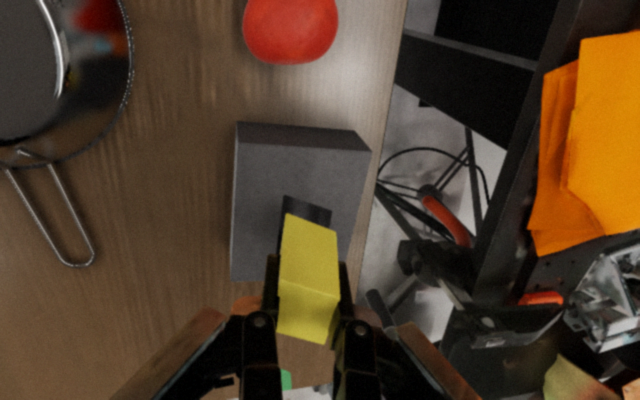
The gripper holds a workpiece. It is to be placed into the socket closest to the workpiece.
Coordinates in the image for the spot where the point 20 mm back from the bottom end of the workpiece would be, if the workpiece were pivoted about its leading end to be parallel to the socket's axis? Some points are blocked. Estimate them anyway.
(313, 273)
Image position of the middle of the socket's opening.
(303, 233)
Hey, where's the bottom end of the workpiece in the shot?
(306, 248)
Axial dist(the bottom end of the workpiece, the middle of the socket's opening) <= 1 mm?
no
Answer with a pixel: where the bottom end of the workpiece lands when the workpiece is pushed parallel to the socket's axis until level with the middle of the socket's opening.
(299, 226)
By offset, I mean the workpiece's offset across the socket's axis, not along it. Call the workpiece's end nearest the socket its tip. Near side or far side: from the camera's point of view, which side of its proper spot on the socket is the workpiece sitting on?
Near side
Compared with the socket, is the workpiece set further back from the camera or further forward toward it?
Further forward
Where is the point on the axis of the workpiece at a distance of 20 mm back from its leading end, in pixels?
(305, 279)
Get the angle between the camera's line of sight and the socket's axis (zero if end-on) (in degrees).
37.2
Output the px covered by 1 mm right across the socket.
1.7
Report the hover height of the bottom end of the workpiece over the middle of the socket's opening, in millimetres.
20.2
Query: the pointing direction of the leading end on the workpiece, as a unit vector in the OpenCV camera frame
[-0.01, -0.65, 0.76]
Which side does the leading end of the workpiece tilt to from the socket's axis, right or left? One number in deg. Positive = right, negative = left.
+13.2
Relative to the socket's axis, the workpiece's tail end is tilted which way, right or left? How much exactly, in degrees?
13.2° left
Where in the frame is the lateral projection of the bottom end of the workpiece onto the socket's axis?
(310, 255)
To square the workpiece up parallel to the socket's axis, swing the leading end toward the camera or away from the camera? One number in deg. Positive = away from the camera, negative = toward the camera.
+7.0
